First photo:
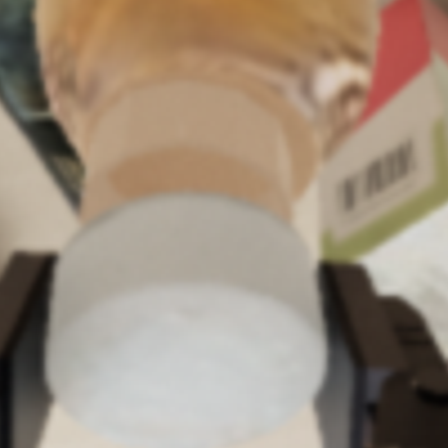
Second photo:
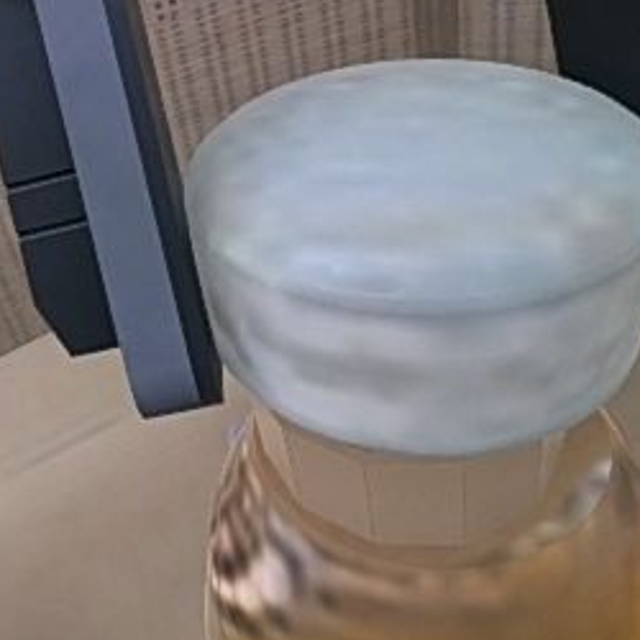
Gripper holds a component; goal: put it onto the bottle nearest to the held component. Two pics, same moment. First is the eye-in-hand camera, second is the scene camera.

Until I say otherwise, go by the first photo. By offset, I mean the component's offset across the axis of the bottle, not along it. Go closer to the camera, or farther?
Closer.
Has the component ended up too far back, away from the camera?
Yes
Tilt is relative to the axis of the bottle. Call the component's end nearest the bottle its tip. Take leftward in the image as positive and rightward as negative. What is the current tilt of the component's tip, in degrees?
5°
